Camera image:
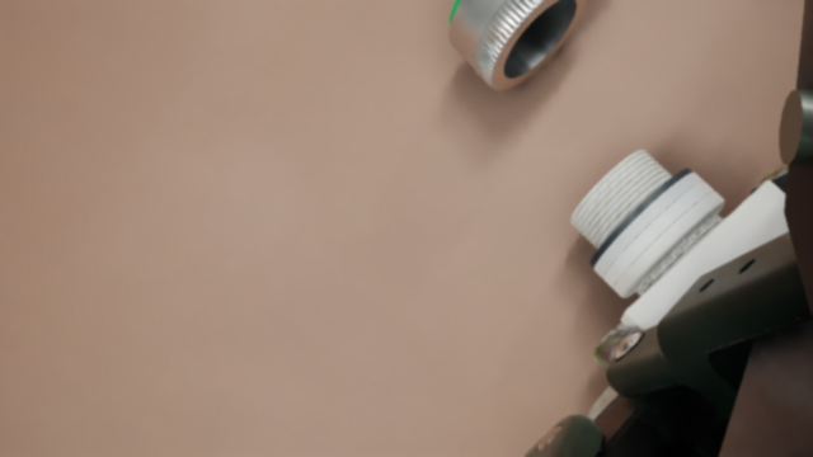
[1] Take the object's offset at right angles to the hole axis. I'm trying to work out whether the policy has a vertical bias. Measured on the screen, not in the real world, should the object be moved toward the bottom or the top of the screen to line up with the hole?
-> Top
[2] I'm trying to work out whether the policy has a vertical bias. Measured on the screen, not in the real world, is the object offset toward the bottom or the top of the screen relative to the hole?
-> Bottom
